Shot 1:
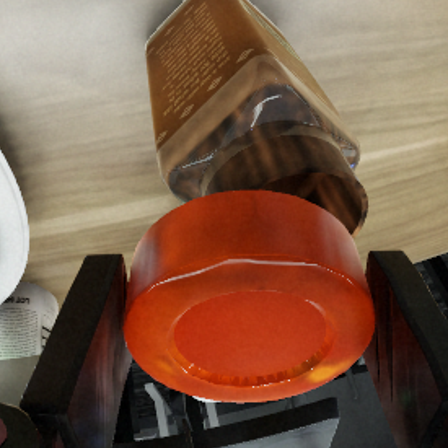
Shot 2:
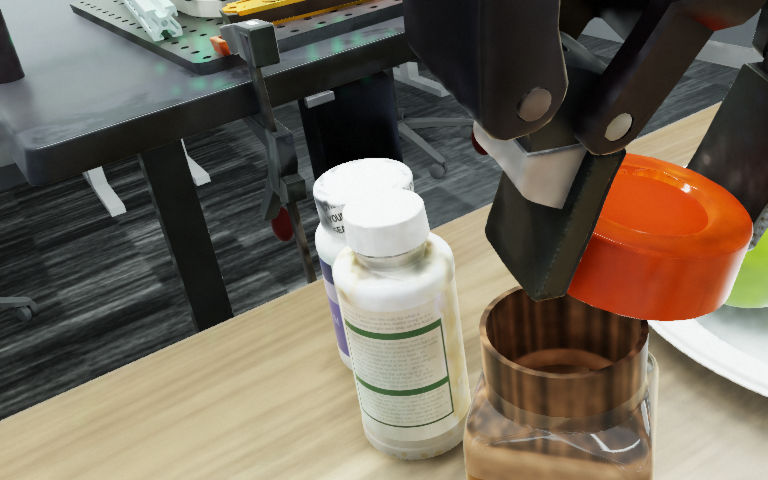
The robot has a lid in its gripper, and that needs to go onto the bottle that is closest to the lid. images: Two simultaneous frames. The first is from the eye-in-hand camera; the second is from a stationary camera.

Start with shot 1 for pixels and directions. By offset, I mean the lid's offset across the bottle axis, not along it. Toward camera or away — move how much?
7.8 mm away from the camera.

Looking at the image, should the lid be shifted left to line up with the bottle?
No

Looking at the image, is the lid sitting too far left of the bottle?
Yes

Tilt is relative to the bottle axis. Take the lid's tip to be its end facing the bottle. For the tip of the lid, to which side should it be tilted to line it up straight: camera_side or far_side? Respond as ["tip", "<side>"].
["tip", "camera_side"]

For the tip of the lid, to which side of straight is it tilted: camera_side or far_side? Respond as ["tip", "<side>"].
["tip", "far_side"]

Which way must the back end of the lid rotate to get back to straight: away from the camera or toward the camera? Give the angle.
Away from the camera, 11.4°

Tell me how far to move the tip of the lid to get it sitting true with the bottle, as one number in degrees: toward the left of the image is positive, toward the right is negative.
7.7°
